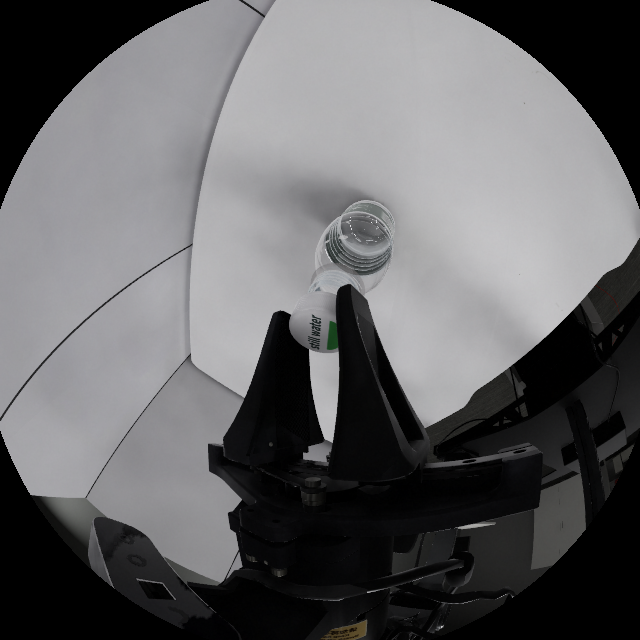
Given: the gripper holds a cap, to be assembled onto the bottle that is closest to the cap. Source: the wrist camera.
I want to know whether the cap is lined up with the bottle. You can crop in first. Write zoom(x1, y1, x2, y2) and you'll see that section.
zoom(280, 250, 390, 360)
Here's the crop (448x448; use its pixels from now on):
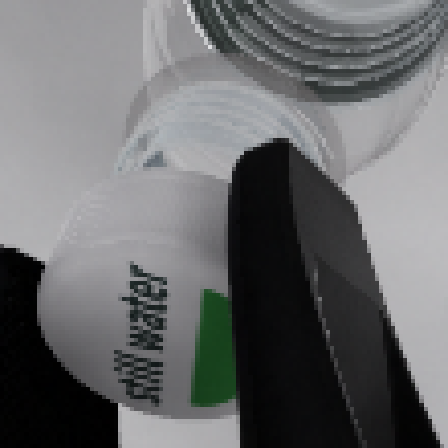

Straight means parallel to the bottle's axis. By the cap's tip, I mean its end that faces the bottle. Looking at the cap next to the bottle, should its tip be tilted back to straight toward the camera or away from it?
Its tip should be tilted back away from the camera.

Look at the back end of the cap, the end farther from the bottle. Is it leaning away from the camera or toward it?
Away

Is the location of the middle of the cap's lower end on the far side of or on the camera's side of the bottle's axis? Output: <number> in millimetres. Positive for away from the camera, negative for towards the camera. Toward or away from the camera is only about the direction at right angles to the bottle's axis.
+2.3

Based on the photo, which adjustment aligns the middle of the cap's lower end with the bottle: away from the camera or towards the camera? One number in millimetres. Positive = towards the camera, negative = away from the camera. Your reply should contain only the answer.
+2.3

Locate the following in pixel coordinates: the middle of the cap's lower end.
(183, 269)

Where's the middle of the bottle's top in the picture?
(199, 226)

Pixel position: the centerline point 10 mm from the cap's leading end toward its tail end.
(164, 328)

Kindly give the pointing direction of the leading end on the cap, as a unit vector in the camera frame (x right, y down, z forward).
[0.23, -0.69, 0.69]

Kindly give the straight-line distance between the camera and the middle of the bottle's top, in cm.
12.0 cm

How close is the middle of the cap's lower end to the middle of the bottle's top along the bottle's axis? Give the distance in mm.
6.3 mm

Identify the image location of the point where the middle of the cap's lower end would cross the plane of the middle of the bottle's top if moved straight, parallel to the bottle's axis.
(197, 241)

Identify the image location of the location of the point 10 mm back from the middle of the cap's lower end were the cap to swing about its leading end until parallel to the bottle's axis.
(159, 319)

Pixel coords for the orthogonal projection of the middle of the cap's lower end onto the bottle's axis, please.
(185, 254)
